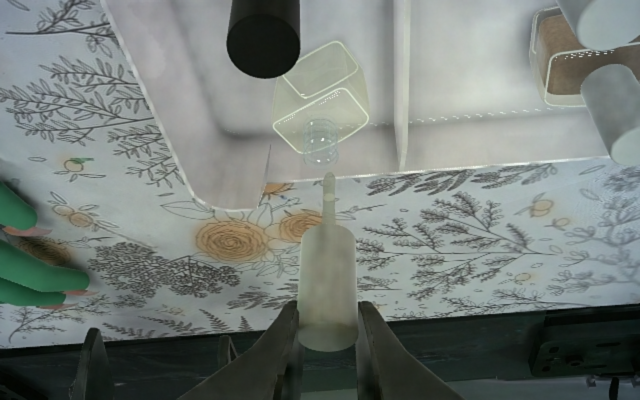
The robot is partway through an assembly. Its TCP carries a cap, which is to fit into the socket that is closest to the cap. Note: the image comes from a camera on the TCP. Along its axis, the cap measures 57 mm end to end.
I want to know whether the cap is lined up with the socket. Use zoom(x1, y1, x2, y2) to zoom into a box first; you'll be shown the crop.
zoom(260, 110, 390, 240)
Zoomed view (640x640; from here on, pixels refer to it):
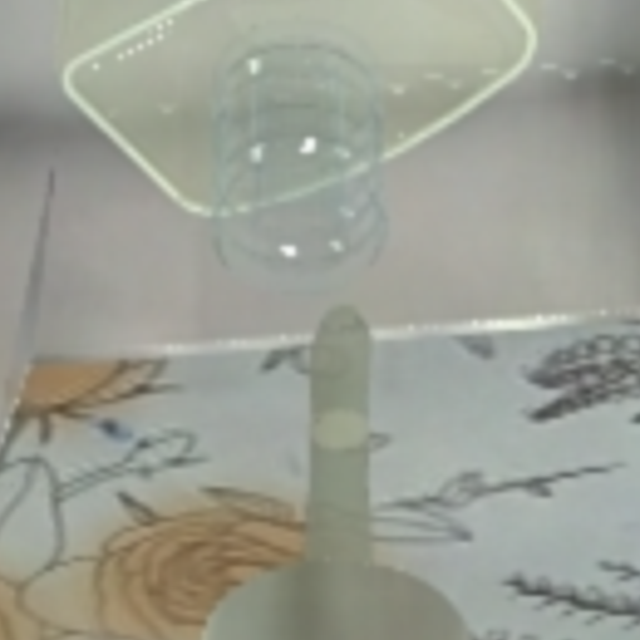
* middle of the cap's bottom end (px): [341, 316]
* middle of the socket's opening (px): [298, 243]
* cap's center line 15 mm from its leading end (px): [338, 489]
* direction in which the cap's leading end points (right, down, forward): [0.02, -0.73, 0.68]
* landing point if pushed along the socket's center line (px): [340, 271]
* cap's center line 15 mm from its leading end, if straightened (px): [344, 499]
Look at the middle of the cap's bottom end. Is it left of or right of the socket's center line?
right
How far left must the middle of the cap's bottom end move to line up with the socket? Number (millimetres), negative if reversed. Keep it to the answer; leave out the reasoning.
3
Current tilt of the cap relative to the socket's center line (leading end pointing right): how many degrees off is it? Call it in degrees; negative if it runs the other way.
1
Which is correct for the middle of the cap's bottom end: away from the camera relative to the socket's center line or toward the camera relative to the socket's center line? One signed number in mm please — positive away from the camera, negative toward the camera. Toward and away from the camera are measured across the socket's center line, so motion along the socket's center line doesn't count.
3
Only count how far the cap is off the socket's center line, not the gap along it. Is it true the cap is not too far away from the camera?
No
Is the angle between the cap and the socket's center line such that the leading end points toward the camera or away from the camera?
away
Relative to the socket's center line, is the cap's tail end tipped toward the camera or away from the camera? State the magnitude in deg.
4 deg toward
